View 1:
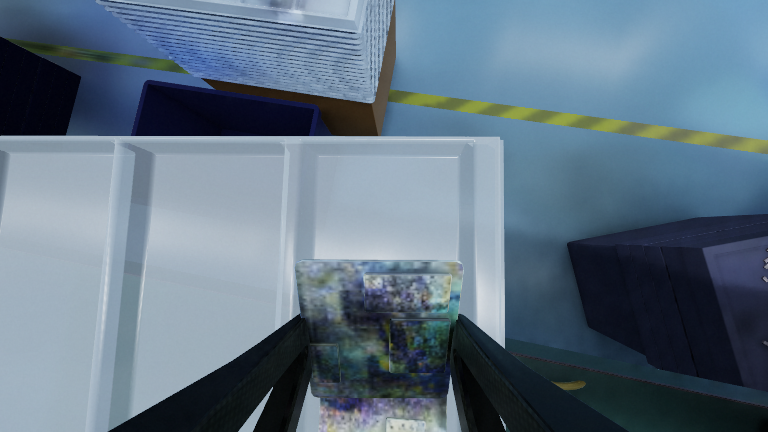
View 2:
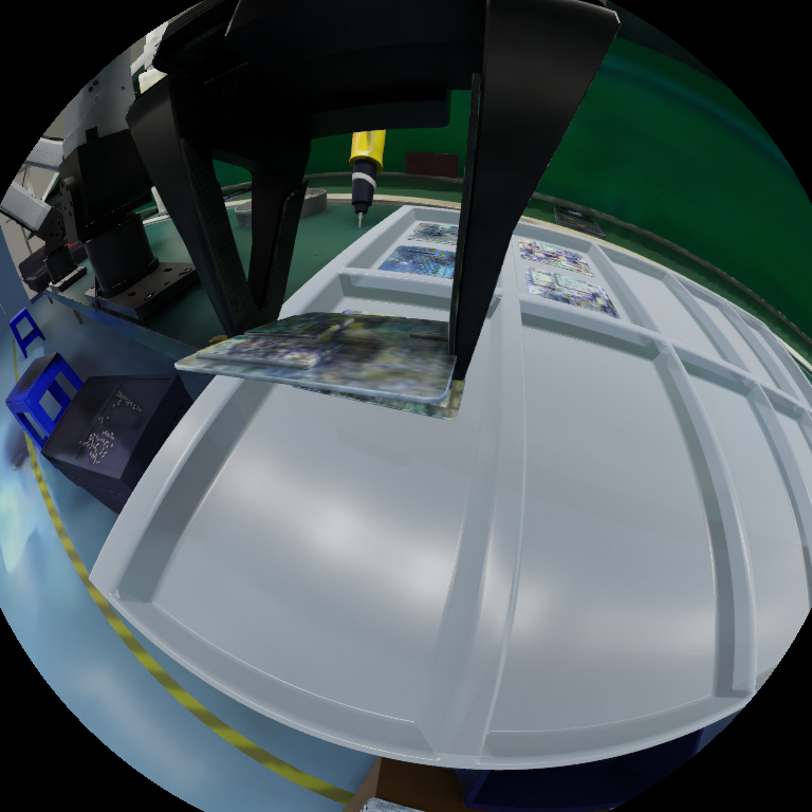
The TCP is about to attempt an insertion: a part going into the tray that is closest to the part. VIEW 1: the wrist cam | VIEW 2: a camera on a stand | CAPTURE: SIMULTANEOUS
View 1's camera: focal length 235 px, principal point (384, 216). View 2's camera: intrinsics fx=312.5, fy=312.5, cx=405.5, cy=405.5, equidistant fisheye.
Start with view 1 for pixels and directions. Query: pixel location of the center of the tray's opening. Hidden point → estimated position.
(381, 314)
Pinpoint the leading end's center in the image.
(379, 335)
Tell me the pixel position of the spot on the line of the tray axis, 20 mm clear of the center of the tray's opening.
(377, 332)
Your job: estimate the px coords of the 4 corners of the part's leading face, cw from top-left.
(294, 258), (464, 259), (447, 396), (312, 395)
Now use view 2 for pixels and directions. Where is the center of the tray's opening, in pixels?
(355, 397)
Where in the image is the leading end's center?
(345, 338)
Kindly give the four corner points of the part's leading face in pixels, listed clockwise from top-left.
(169, 369), (310, 314), (464, 326), (444, 407)
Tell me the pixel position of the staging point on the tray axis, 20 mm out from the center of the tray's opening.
(348, 344)
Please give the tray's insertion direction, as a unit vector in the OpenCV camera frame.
[-0.02, 0.67, 0.74]
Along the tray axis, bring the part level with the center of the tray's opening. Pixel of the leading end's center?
(353, 395)
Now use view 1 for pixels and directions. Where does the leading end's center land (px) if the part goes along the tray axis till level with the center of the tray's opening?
(382, 315)
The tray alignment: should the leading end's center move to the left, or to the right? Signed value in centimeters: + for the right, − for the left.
-0.09
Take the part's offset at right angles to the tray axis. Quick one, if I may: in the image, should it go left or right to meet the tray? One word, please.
left
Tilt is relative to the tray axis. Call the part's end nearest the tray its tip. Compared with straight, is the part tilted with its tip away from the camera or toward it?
It's tilted with its tip toward the camera.
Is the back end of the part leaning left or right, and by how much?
Right, 7.1°
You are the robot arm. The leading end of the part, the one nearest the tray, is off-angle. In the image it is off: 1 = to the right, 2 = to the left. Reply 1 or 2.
2
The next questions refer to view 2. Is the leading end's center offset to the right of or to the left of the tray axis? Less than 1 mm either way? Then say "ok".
ok
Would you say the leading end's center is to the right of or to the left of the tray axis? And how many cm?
Left, 0.05 cm
